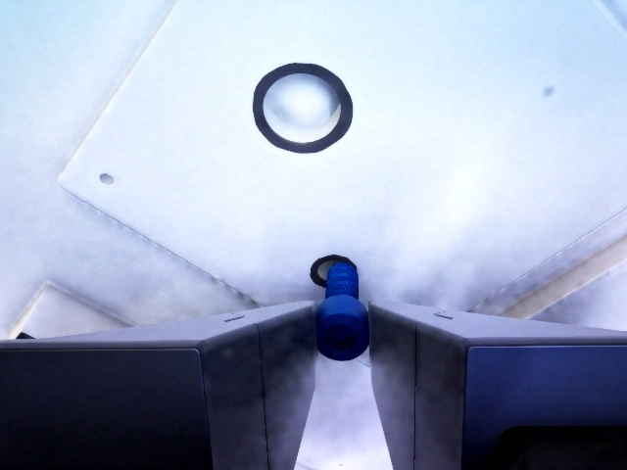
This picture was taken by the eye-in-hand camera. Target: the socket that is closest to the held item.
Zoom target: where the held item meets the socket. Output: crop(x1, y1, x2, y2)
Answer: crop(260, 200, 460, 400)
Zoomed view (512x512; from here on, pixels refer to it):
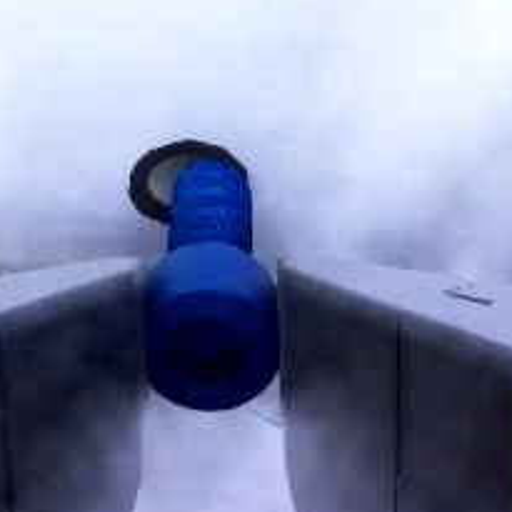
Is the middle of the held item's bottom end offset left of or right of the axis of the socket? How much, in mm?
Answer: 2.5 mm right
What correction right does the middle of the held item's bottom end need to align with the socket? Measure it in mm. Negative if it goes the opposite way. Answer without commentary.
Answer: -2.5
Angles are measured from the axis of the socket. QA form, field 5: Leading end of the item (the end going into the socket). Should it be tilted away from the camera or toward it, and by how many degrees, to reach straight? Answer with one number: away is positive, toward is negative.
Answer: -16.3°
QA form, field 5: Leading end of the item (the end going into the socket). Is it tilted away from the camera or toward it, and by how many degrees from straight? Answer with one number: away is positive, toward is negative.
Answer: 16.3°
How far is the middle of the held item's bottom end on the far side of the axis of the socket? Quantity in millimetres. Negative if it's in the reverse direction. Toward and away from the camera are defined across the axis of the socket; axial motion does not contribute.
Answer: -2.3
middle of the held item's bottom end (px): (211, 194)
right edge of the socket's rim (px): (229, 185)
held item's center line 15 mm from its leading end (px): (212, 267)
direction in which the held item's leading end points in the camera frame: [0.04, -0.40, 0.92]
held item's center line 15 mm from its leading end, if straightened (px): (212, 302)
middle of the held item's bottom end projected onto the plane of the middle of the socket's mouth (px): (211, 169)
